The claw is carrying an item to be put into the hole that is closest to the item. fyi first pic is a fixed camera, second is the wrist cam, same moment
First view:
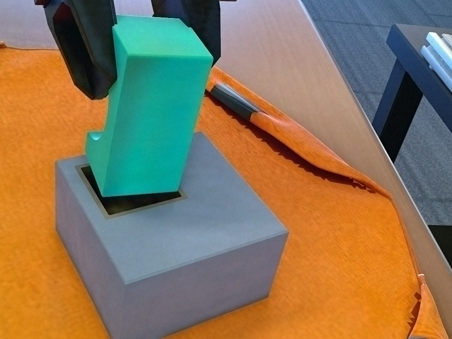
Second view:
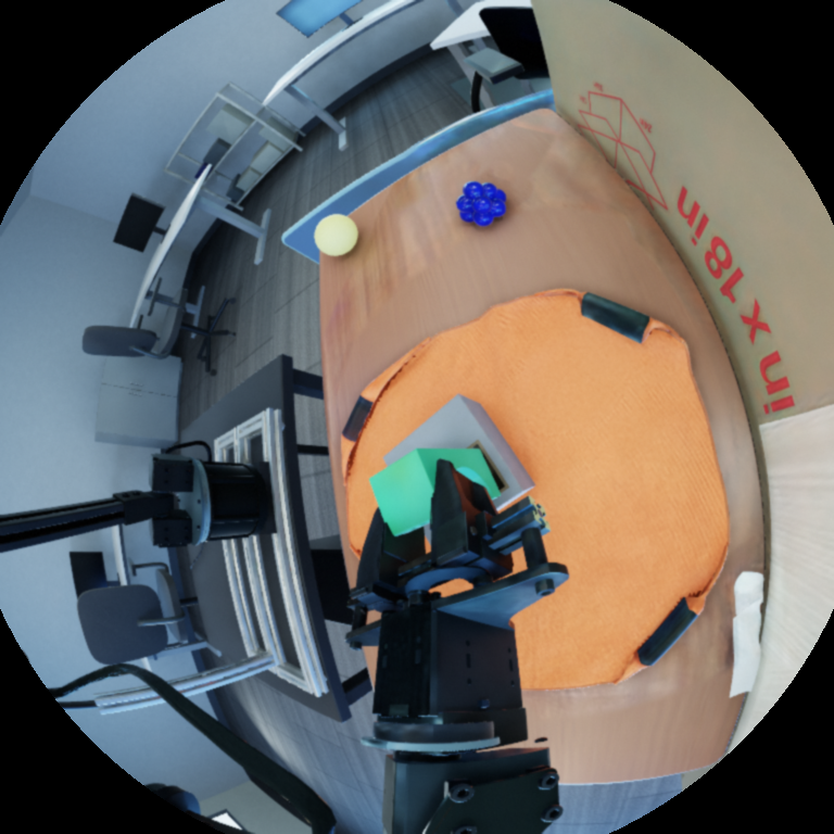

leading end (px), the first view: x=130, y=171
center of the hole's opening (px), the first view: x=130, y=182
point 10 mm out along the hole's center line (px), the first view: x=132, y=162
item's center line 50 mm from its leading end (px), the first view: x=153, y=60
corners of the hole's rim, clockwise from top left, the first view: x=80, y=167, x=149, y=153, x=182, y=196, x=108, y=215
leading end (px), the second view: x=469, y=483
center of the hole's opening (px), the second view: x=470, y=479
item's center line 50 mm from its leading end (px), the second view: x=416, y=493
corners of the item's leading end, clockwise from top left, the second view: x=439, y=471, x=479, y=448, x=501, y=495, x=458, y=516
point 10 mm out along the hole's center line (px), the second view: x=463, y=480
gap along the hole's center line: 3.9 mm
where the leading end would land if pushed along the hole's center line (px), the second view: x=471, y=482
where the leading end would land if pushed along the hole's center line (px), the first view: x=129, y=178
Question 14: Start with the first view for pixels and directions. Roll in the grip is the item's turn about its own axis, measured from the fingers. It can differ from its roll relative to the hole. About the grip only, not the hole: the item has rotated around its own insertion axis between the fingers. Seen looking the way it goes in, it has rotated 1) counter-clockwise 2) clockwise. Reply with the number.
2
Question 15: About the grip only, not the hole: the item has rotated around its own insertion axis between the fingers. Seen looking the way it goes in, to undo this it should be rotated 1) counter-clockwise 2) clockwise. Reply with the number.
1
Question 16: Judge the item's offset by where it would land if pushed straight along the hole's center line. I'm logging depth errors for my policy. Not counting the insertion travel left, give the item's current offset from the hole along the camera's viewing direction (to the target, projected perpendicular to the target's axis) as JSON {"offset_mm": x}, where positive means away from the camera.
{"offset_mm": 1.9}
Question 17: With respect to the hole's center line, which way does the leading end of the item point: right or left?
left
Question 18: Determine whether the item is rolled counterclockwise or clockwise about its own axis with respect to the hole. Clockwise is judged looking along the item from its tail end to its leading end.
clockwise
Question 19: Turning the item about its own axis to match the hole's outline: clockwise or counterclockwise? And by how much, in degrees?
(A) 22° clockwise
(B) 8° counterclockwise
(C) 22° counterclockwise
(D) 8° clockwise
B
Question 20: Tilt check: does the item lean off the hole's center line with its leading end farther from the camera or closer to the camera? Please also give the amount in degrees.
closer, 1°
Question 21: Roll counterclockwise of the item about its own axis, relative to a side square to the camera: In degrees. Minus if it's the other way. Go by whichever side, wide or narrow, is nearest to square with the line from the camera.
+24
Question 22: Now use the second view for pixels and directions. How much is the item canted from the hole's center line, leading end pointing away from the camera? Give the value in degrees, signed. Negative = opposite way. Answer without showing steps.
-5
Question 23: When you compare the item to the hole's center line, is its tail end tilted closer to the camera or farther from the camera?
farther
